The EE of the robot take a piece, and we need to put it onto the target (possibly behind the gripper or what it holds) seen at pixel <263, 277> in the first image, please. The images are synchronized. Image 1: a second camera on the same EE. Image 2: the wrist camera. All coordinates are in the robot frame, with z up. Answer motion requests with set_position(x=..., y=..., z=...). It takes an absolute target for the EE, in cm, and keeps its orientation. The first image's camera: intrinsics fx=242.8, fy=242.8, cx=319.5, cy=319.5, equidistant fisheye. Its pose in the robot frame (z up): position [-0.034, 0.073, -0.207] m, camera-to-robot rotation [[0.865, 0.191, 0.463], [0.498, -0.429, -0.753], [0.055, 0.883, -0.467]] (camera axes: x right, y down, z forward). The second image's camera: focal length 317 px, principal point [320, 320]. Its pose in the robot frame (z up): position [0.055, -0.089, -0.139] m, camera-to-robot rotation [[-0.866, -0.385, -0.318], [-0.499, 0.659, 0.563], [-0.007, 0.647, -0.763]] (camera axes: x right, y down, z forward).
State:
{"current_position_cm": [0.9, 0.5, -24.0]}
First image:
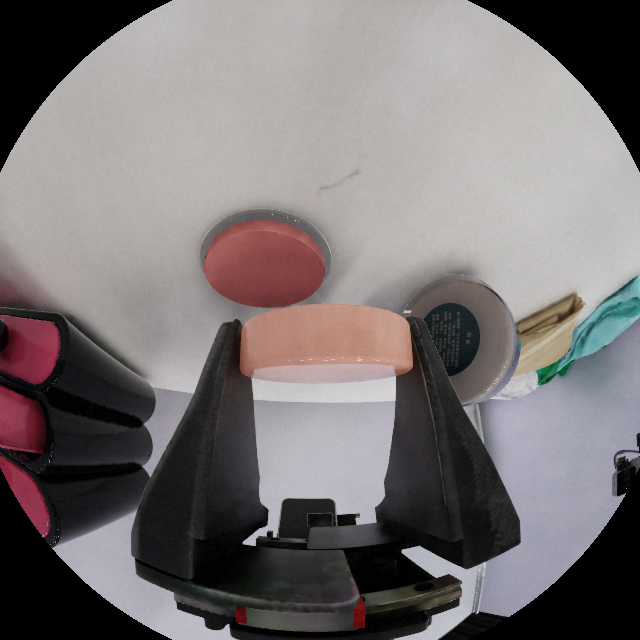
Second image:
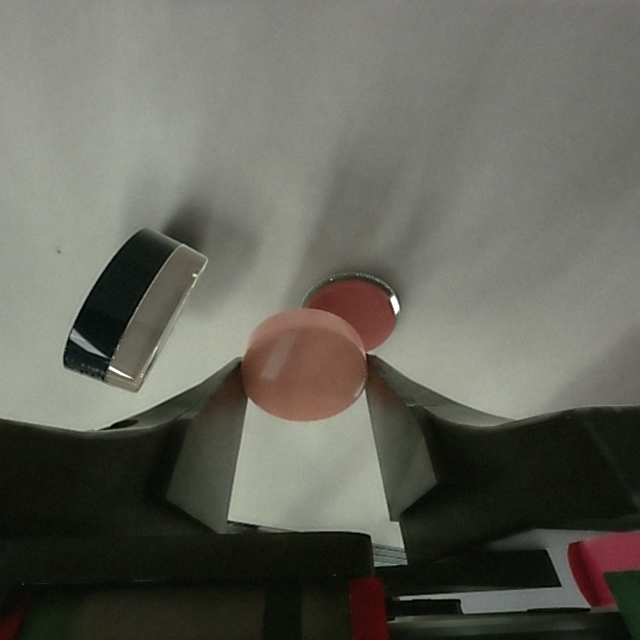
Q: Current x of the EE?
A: 0.9

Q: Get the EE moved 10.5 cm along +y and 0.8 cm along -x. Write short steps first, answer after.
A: Now at [0.9, 0.5, -24.0]
Move by [-0.8, 10.5, 0.0]
x: 0.9 - 0.8 = 0.1
y: 0.5 + 10.5 = 11.0
z: -24.0 + 0.0 = -24.0
So: set_position(x=0.1, y=11.0, z=-24.0)

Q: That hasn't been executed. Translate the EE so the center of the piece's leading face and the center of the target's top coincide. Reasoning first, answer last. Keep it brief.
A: Now at [0.9, 0.5, -24.0]
Move by [-2.0, -1.1, -2.6]
x: 0.9 - 2.0 = -1.1
y: 0.5 - 1.1 = -0.6
z: -24.0 - 2.6 = -26.6
So: set_position(x=-1.1, y=-0.6, z=-26.6)
